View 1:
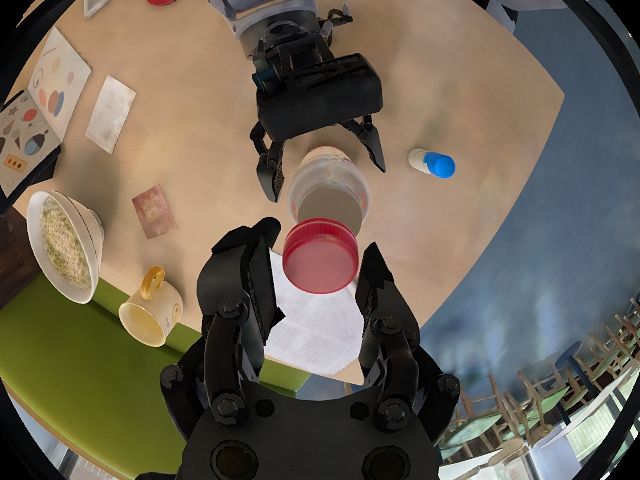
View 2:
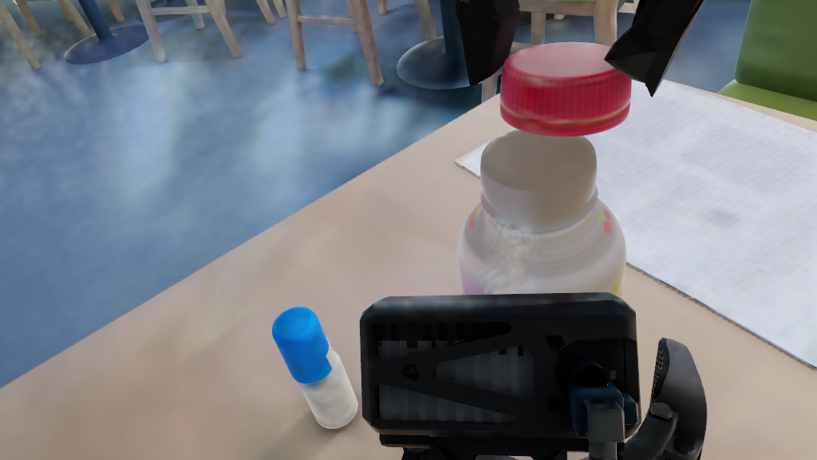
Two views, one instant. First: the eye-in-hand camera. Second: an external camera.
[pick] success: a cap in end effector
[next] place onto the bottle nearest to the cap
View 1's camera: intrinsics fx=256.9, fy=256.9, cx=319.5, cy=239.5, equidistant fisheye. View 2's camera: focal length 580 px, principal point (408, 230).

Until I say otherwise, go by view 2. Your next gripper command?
Swing the cap's back end 2° to the left and 9° toward the viewer, pivoting on its leading end. Shift the cap 8.4 mm to the left and 12.3 mm toward the viewer. Then slide it straight on.
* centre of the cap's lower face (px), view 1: (320, 249)
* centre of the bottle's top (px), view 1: (330, 220)
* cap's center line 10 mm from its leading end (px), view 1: (320, 259)
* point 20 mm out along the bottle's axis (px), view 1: (331, 234)
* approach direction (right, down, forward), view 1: [0.01, -0.41, 0.91]
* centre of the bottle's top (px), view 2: (537, 155)
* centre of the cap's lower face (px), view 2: (562, 111)
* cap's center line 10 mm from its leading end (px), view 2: (564, 81)
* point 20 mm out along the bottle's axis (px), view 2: (535, 102)
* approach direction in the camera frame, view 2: [0.16, 0.74, 0.65]
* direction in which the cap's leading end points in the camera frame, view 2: [0.09, 0.83, 0.55]
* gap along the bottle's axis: 8.9 mm
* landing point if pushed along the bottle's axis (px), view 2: (562, 133)
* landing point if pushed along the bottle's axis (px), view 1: (320, 242)
